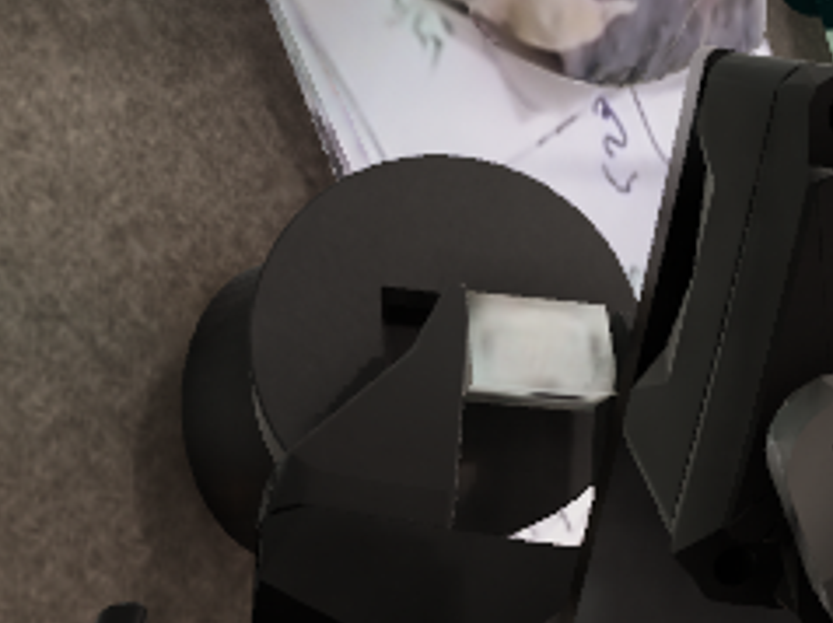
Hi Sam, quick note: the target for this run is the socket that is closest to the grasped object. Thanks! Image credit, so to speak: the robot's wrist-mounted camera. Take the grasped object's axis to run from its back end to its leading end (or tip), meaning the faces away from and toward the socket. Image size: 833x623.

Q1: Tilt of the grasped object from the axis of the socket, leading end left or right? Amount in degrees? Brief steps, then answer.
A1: Leading end at [523, 364]
10 mm back along its center line: [534, 352]
If it were straight, that would be at [535, 350]
The difference has a component of 1.4 px left
At about 5.61 px/mm, that's 1.4 / 5.61 = 0.2 mm
Its back end leans asin(0.2 / 10) = 1° that way, so its leading end points right
Final answer: 1° right
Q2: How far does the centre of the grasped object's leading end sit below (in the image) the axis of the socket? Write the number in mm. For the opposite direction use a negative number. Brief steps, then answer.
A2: Leading end at [523, 364], socket at [452, 337]
Gap along the axis ≈ 7.3 mm
Pushed straight in, it lands at [515, 374]
Its miss has a component of 32.9 px down in the image
Scale that way ≈ 5.08 px/mm
Offset = 32.9 / 5.08 = 6.5 mm
Final answer: 6.5
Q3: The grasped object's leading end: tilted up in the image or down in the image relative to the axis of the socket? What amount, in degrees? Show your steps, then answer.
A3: Leading end at [523, 364]
10 mm back along its center line: [534, 352]
If it were straight, that would be at [535, 350]
The difference has a component of 2.3 px down in the image
At about 5.51 px/mm, that's 2.3 / 5.51 = 0.4 mm
Its back end leans asin(0.4 / 10) = 2° that way, so its leading end points up in the image
Final answer: 2° up
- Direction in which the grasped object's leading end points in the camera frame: [-0.20, 0.37, 0.91]
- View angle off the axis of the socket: 18°
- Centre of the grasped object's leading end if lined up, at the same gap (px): [457, 326]
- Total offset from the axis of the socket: 13.9 mm
